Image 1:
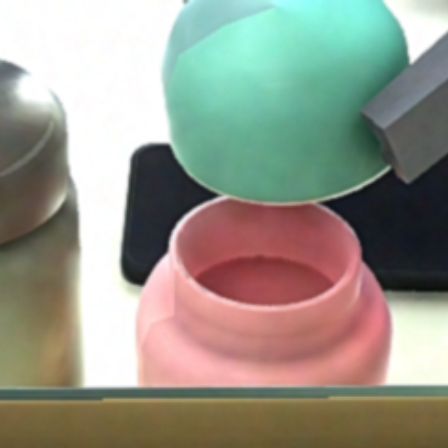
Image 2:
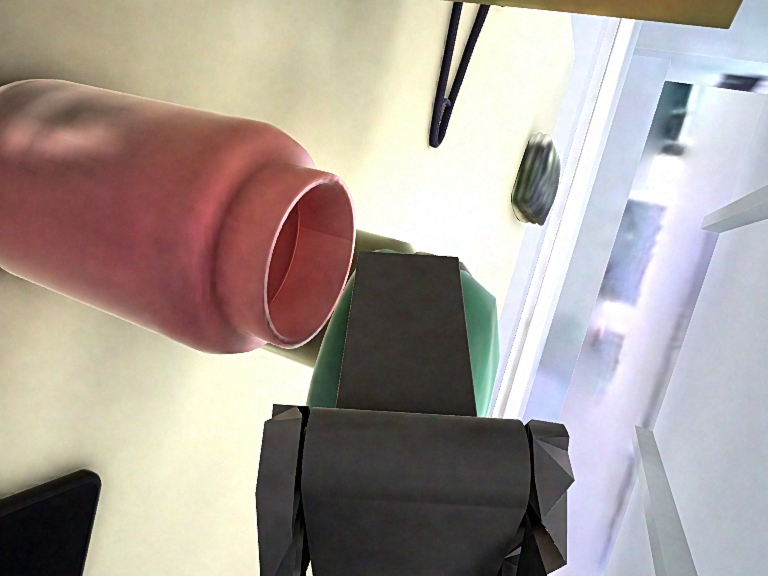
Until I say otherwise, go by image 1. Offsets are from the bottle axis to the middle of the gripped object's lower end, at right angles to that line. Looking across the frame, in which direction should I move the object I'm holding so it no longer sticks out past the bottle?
To the left.

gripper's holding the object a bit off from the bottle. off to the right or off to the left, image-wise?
to the right

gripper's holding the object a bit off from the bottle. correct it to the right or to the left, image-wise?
to the left

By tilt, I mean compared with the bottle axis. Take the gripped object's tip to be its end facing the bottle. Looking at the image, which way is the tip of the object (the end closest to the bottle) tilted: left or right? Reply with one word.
right

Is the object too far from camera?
Yes

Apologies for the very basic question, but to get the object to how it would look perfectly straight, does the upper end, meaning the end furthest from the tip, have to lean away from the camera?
Yes
